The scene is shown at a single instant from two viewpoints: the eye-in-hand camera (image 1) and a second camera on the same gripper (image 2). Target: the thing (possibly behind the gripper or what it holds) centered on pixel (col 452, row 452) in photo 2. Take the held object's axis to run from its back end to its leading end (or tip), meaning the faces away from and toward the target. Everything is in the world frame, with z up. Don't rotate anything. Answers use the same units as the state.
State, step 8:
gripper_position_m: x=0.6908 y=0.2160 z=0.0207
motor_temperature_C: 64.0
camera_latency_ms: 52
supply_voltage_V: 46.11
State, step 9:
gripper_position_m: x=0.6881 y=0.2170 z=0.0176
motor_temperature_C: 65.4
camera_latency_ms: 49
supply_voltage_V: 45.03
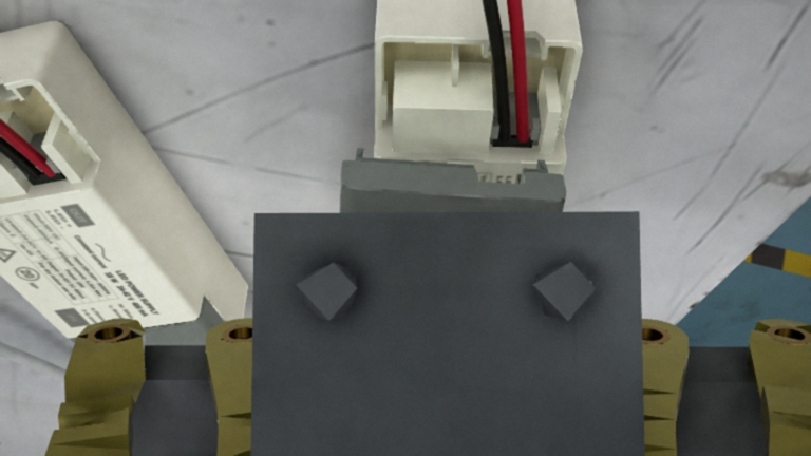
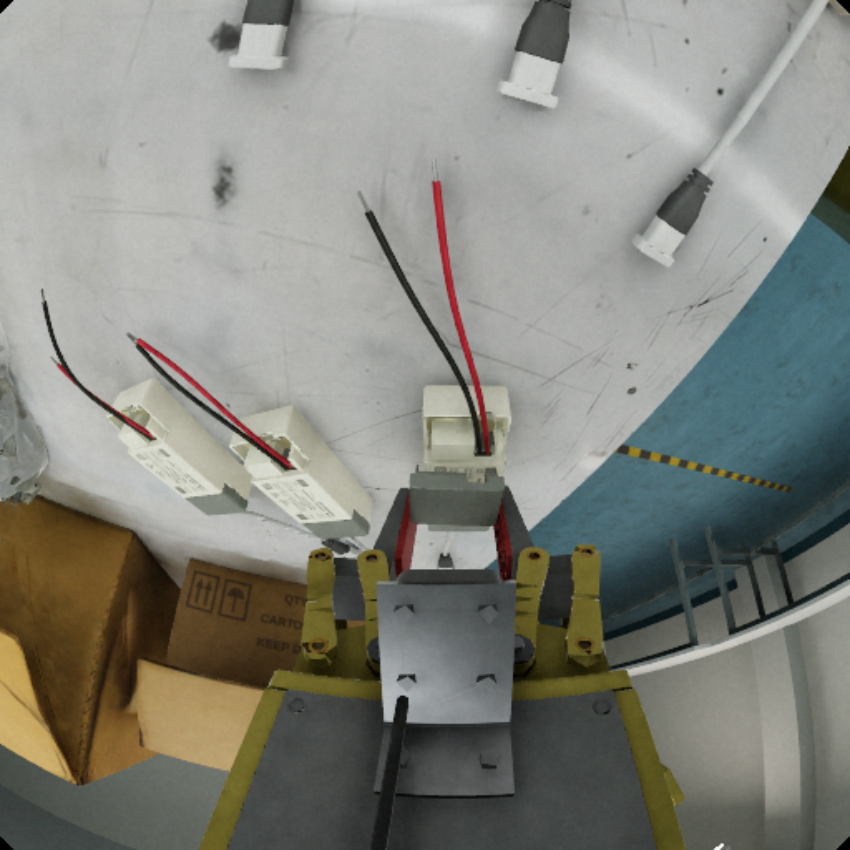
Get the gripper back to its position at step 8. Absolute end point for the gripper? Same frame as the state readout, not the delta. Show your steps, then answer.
Now at x=0.6881 y=0.2170 z=0.0176
Move by x=0.0027 y=-0.0010 z=0.0031
x: 0.6881 + 0.0027 = 0.6908
y: 0.2170 - 0.0010 = 0.2160
z: 0.0176 + 0.0031 = 0.0207
Answer: x=0.6908 y=0.2160 z=0.0207
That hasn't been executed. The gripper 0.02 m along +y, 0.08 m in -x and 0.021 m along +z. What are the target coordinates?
x=0.6081 y=0.2370 z=0.0386
